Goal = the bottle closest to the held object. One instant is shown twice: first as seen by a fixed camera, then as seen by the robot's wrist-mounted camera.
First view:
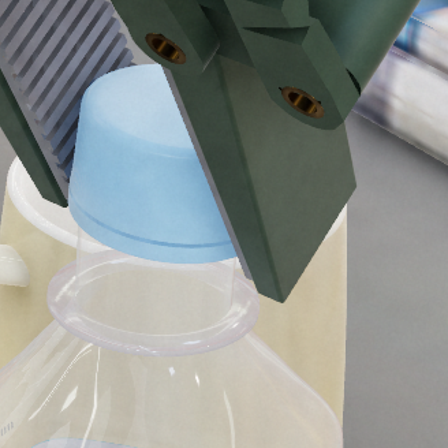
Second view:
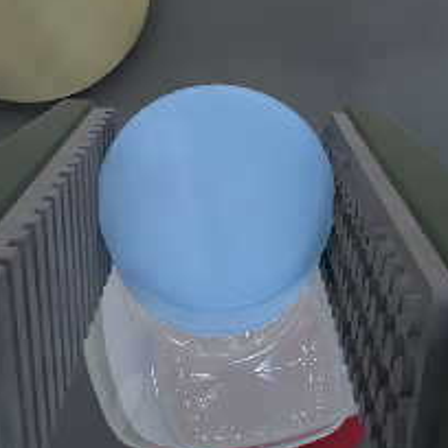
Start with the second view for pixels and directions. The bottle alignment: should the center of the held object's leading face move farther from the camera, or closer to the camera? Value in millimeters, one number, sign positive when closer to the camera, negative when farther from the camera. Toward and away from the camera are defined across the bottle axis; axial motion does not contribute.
2
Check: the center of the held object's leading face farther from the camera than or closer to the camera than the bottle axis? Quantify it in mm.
2 mm farther
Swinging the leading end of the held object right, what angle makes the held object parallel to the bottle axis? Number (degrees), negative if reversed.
4
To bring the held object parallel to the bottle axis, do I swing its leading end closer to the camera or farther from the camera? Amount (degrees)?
1° closer
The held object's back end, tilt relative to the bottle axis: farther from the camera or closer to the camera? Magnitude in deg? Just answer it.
1° closer
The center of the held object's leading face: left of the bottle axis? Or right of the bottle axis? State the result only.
Right
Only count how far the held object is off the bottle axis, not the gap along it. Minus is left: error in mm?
1 mm
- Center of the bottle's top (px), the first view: (153, 295)
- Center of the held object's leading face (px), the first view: (168, 213)
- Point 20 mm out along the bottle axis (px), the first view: (161, 181)
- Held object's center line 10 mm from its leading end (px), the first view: (175, 156)
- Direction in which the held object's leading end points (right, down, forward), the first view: [-0.10, 0.86, 0.49]
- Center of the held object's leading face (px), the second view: (215, 235)
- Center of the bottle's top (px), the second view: (218, 270)
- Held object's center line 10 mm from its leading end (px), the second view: (215, 214)
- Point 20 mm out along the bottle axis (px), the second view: (208, 235)
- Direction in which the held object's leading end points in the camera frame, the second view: [0.03, 0.16, 0.99]
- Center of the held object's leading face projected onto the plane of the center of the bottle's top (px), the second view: (222, 259)
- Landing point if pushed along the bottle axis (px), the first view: (162, 291)
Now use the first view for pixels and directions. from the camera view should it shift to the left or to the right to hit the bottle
to the left
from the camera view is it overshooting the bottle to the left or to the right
to the right
